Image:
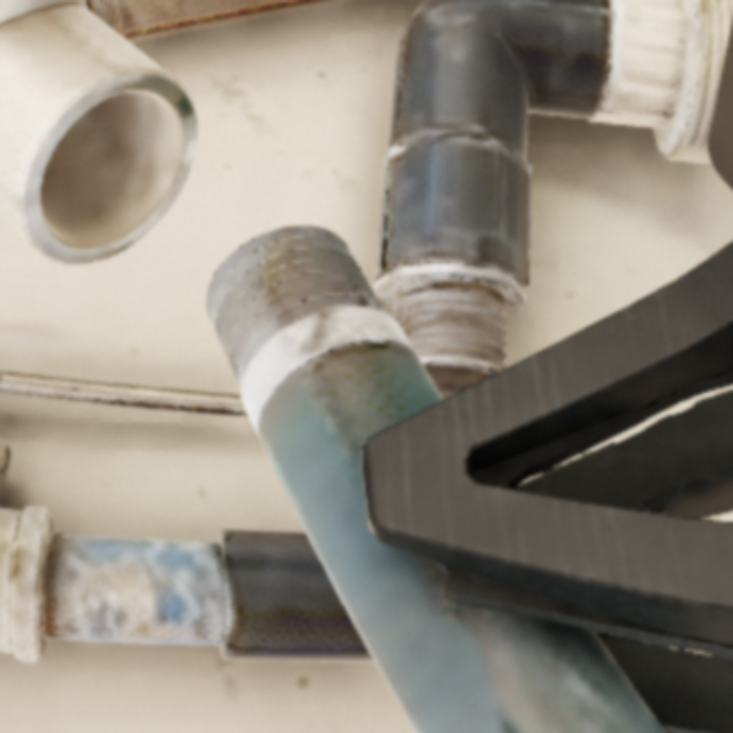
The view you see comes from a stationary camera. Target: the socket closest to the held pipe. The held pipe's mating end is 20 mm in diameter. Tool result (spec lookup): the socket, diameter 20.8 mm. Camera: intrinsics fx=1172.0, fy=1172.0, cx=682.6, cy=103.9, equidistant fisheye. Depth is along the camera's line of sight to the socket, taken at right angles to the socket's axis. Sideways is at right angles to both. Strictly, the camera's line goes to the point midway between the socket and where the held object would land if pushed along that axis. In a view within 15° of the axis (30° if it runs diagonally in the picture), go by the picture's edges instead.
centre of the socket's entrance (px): (114, 171)
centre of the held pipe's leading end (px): (278, 282)
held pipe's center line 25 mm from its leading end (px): (359, 435)
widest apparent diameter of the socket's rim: 171 px
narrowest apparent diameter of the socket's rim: 114 px
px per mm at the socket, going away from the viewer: 5.4
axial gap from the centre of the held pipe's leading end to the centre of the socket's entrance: 1.77 cm
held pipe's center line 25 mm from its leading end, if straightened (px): (422, 395)
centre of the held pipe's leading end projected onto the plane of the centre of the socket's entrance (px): (192, 211)
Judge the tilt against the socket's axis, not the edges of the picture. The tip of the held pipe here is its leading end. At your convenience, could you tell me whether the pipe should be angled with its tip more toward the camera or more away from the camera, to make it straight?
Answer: Toward
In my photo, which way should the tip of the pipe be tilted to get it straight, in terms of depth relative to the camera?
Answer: Toward the camera
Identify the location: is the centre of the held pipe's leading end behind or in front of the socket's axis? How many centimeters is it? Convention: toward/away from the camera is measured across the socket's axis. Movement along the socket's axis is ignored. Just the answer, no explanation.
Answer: 1.74 cm behind
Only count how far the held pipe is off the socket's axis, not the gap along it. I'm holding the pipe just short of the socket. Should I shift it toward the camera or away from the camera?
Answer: I should shift it toward the camera.
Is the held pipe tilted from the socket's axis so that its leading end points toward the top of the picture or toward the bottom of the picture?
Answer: up
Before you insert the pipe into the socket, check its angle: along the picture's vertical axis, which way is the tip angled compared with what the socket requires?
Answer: Up
